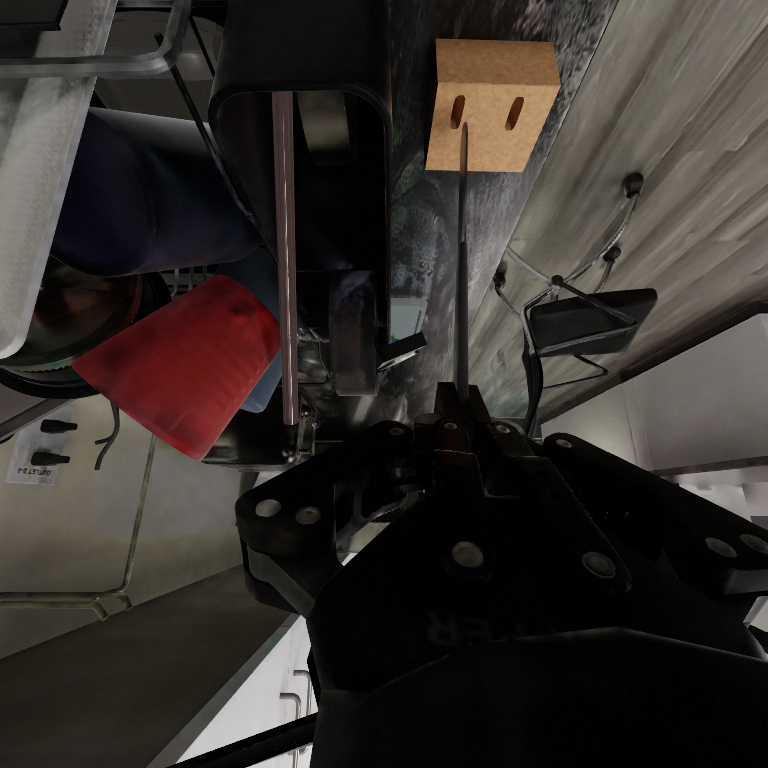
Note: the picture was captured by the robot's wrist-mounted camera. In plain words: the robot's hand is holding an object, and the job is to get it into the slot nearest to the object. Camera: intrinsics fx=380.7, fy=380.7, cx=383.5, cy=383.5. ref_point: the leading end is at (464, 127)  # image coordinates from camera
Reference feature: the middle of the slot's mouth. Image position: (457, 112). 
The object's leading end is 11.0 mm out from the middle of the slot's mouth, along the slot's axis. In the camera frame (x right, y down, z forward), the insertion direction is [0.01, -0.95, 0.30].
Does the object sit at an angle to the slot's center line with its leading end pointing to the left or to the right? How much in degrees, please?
3 degrees right
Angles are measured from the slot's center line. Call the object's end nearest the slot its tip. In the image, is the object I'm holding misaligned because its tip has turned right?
Yes
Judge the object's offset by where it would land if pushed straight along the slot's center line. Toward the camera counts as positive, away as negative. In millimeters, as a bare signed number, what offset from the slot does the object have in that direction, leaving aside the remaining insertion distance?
-2.0
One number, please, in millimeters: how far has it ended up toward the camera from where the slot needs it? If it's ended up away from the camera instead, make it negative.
-2.0 mm
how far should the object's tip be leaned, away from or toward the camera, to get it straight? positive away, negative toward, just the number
-9°
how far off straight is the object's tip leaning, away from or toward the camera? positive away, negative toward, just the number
+9°
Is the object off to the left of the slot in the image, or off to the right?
It's off to the right.
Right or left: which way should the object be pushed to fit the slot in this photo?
It should be pushed to the left.
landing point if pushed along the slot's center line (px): (463, 114)
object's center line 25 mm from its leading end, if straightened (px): (466, 157)
